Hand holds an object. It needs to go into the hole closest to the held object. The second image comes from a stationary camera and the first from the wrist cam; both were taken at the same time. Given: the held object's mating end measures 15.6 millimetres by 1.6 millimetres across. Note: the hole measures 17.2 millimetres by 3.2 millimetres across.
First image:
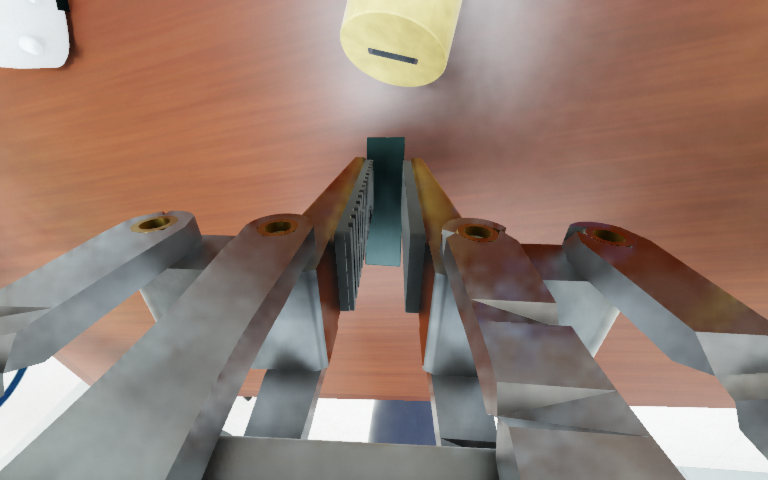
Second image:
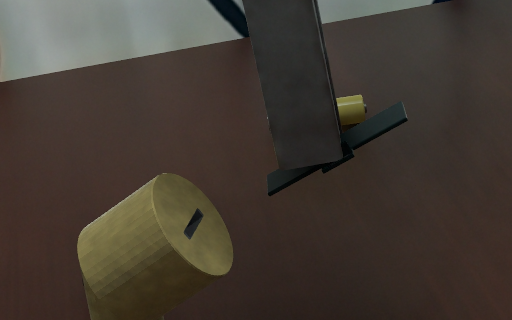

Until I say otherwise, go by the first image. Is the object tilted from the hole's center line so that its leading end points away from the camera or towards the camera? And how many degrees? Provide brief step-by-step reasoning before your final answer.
If it were straight, the object would be seen about 72° from end-on
It's seen about 79° from end-on
Its tail end leans 79 - 72 = 7° away from the camera, so its leading end points towards the camera
Answer: Towards, 7°

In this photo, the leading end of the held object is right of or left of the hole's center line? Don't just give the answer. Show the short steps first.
Leading end at [385, 137], hole at [392, 56]
Gap along the axis ≈ 29.1 mm
Pushed straight in, it lands at [403, 66]
Its miss has a component of 12.2 px right
Scale that way ≈ 2.56 px/mm
Offset = 12.2 / 2.56 = 4.8 mm
Answer: Right

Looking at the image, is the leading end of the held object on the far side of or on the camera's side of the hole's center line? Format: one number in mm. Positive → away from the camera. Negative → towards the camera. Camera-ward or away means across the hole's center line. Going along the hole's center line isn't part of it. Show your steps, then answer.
The first image: leading end at [385, 137], hole at [392, 56]
The second image: leading end at [267, 186], hole at [193, 223]
Let g be the gap along the axis, d the offset away from the first image's camera, and s the offset to the right in the first image
s ≈ 4.8 mm
In the first image it looks 27.0 mm out along the axis: 0.86 g + 0.52 d - 0.01 s = 27.0
In the second image it looks 3.6 mm across the axis (down is positive): 0.99 d - 0.1 s = 3.6
Solving: g = 29.0 mm, d = 4.1 mm
Answer: 4.1

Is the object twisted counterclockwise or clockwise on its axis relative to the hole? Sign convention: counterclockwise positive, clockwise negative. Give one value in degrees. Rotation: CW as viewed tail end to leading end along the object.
7

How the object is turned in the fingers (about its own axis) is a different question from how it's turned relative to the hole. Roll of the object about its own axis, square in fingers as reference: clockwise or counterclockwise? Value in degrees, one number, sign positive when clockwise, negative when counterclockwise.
-8
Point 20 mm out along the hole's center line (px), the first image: [380, 107]
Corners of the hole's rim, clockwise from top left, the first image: [370, 48], [414, 58], [414, 63], [371, 54]
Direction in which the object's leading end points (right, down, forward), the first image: [0.02, -0.99, -0.17]
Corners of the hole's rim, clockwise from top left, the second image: [197, 209], [202, 216], [190, 238], [184, 231]
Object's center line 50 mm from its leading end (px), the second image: [395, 115]
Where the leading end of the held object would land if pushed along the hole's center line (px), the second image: [205, 228]
